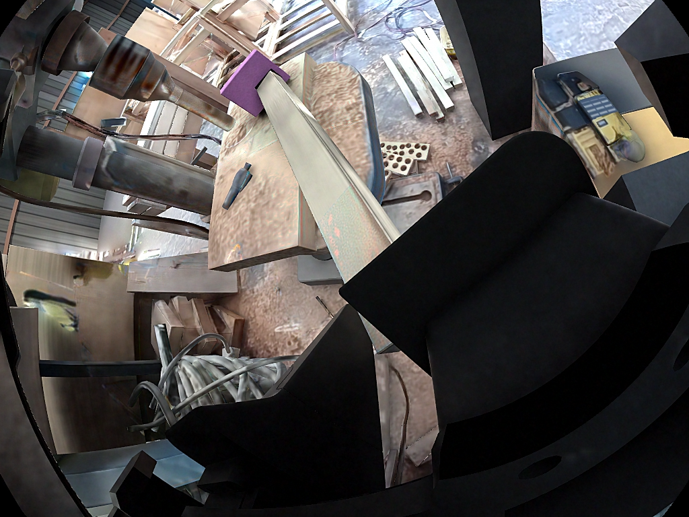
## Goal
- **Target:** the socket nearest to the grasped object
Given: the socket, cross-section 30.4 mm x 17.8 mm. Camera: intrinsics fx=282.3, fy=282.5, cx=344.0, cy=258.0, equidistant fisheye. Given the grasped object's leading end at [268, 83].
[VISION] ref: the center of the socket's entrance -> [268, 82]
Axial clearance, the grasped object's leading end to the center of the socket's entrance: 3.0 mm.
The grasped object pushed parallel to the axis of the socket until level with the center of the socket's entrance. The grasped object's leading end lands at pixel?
[267, 82]
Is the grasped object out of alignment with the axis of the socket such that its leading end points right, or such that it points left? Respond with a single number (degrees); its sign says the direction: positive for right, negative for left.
2
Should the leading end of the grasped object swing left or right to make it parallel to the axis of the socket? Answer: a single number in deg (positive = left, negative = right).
2
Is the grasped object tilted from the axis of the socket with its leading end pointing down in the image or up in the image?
Up
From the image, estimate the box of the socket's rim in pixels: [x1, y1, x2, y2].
[253, 68, 282, 96]
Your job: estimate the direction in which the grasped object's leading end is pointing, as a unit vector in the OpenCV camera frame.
[-0.37, -0.74, 0.56]
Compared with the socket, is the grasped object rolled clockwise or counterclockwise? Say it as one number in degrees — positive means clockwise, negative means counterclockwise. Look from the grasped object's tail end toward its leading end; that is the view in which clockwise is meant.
-7
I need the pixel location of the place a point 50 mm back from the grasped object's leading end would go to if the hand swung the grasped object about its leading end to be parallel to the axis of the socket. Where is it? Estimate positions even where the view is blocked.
[276, 91]
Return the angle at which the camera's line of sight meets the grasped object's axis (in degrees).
17°
